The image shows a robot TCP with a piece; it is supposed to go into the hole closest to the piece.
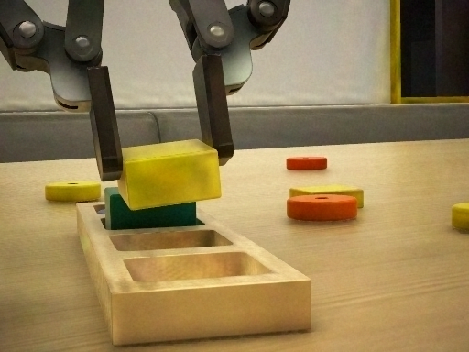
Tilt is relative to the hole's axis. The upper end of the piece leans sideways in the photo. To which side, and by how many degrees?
Left, 4°
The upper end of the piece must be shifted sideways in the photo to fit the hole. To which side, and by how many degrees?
Right, 4°
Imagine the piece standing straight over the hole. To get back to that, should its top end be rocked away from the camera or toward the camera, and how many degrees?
Away from the camera, 6 degrees.
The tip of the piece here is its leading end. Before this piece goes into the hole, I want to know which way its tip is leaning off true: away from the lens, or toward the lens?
Away from the lens
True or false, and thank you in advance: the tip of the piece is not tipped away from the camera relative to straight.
False
